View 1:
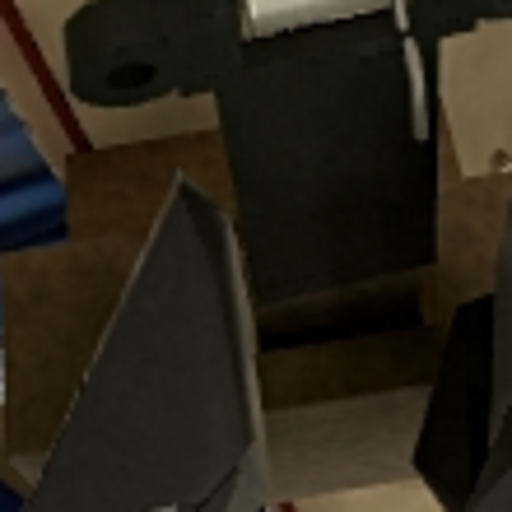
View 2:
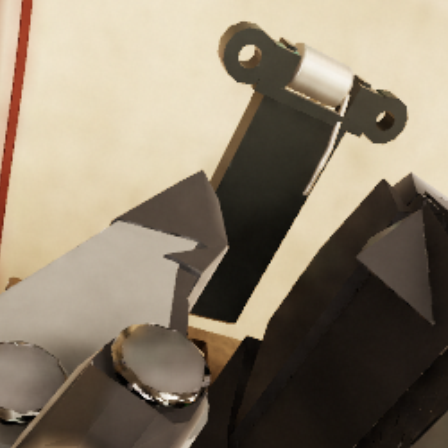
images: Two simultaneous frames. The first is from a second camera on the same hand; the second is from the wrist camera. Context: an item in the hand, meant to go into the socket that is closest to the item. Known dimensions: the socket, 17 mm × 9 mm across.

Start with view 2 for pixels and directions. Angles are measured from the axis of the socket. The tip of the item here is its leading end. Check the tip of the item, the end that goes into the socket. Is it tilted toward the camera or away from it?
Toward the camera
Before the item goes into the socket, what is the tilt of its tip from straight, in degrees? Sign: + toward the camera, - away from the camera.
+5.1°
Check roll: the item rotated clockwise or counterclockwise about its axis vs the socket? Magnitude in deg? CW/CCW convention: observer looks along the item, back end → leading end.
4.6 deg counterclockwise
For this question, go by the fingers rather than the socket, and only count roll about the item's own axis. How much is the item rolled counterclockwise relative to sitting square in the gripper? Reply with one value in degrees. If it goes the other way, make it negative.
9.9
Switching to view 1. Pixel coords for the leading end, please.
(338, 252)
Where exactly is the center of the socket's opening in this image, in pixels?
(338, 286)
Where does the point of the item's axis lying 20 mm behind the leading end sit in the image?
(328, 146)
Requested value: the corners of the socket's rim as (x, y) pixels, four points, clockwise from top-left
(235, 252), (424, 221), (442, 322), (248, 354)
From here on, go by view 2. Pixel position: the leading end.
(191, 309)
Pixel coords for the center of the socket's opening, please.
(167, 347)
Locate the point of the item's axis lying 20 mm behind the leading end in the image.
(240, 217)
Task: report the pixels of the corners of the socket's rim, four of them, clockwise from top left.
(124, 319), (206, 341), (210, 375), (123, 353)
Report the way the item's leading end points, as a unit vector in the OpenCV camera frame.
[-0.45, 0.78, 0.43]
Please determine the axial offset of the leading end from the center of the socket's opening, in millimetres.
10
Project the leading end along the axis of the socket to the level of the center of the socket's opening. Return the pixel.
(168, 348)
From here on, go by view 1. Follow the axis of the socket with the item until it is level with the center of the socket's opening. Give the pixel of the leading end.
(341, 286)
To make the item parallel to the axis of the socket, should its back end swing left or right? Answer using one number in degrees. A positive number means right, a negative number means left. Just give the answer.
0.1
